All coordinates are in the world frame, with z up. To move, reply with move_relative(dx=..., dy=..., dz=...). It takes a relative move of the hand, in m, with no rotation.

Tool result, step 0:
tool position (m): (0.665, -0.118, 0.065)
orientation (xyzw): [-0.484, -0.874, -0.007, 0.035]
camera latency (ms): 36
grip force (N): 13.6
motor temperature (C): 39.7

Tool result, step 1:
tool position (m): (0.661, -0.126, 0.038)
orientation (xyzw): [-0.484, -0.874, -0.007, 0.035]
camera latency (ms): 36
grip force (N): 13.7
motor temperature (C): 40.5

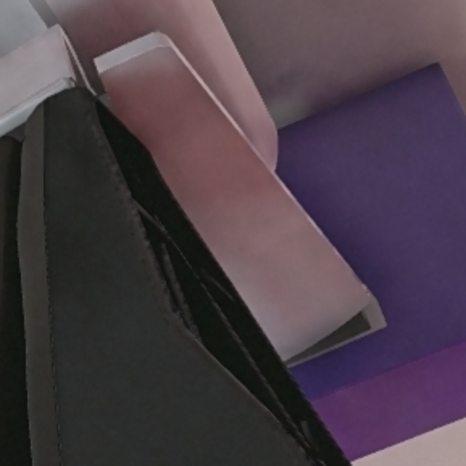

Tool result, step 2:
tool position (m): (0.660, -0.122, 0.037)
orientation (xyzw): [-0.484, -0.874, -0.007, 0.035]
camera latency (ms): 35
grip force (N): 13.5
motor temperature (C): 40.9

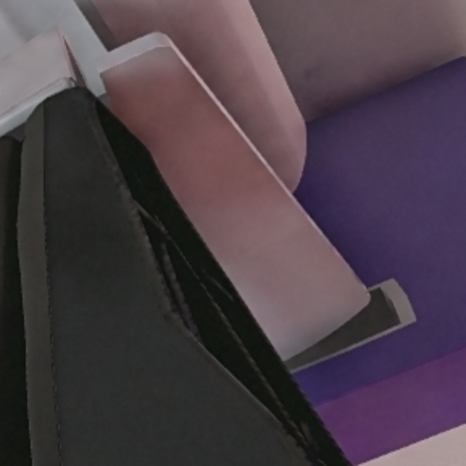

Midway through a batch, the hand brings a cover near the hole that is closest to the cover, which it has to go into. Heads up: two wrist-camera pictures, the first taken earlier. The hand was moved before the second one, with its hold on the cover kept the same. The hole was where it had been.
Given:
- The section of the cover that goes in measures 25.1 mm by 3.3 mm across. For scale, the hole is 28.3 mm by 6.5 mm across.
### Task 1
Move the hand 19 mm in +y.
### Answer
move_relative(dx=0.000, dy=0.019, dz=0.000)
